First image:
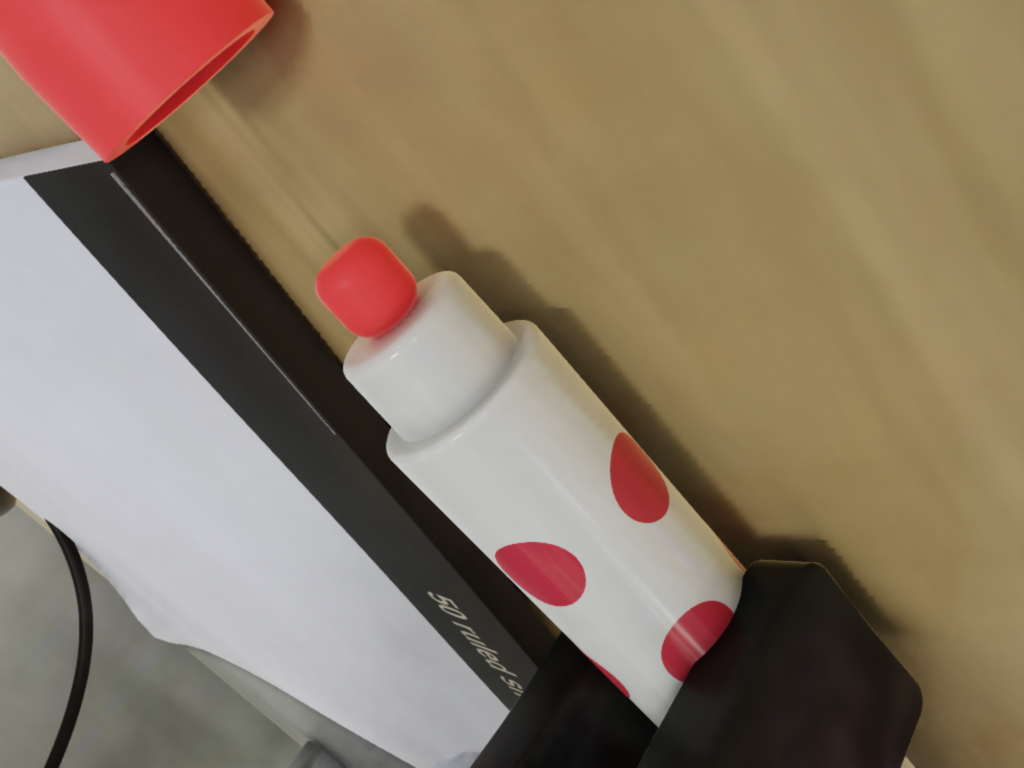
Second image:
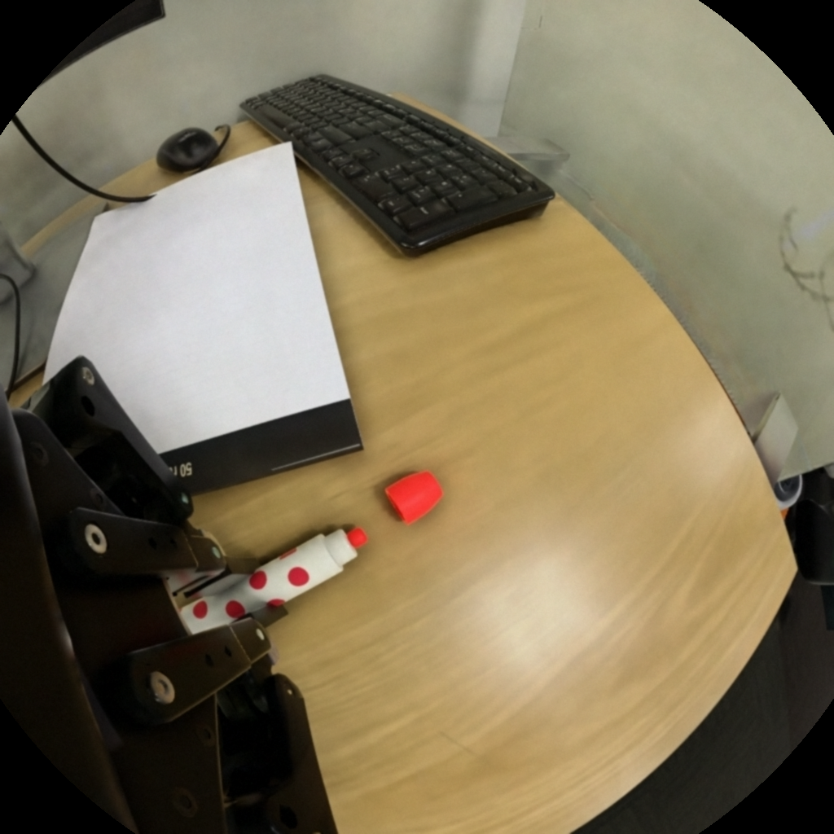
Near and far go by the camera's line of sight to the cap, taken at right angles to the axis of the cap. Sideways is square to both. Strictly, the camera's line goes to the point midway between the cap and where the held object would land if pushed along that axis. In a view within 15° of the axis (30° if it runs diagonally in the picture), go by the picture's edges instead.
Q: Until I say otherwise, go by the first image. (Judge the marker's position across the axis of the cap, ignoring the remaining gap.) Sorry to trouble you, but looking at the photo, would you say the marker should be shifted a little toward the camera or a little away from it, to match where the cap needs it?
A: away

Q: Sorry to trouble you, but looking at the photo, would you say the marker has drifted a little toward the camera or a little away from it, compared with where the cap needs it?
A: toward

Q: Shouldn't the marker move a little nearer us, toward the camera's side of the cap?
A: No
